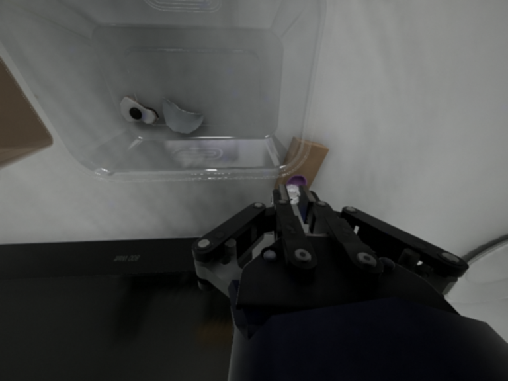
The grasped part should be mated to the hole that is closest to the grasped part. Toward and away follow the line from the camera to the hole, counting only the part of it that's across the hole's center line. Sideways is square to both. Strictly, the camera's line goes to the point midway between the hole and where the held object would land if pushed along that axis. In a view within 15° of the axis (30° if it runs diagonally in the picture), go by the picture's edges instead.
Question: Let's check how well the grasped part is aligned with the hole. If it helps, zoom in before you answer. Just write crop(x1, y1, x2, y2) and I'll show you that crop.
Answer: crop(240, 120, 340, 220)
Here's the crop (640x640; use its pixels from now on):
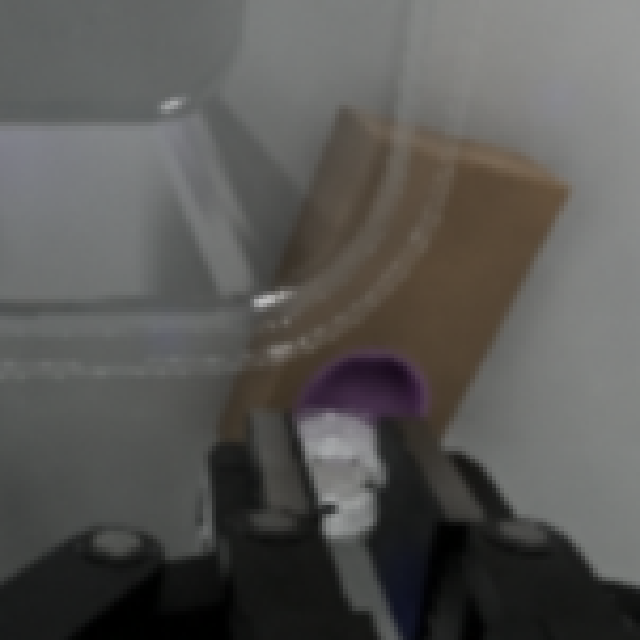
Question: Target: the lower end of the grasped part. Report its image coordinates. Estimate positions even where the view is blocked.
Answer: (330, 452)
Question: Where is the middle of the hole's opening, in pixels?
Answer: (361, 410)
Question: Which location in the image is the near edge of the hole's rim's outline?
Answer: (337, 364)
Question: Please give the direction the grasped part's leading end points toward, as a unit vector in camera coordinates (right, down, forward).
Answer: [0.14, -0.58, 0.80]
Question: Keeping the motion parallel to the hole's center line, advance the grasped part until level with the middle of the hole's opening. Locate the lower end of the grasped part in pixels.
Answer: (306, 404)
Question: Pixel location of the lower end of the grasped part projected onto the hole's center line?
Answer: (389, 458)
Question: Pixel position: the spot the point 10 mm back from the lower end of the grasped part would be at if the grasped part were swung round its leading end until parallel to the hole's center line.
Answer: (348, 487)
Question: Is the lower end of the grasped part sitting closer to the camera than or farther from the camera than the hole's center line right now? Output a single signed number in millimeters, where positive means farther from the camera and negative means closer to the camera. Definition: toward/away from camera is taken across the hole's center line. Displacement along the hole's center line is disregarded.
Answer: -6.3
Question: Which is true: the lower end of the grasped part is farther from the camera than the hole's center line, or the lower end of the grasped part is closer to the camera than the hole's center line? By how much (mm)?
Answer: 6.3 mm closer
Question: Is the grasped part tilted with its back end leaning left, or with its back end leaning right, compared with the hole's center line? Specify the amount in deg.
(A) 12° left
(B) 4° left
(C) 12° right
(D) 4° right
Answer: A
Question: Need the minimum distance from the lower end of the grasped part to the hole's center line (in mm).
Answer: 9.9
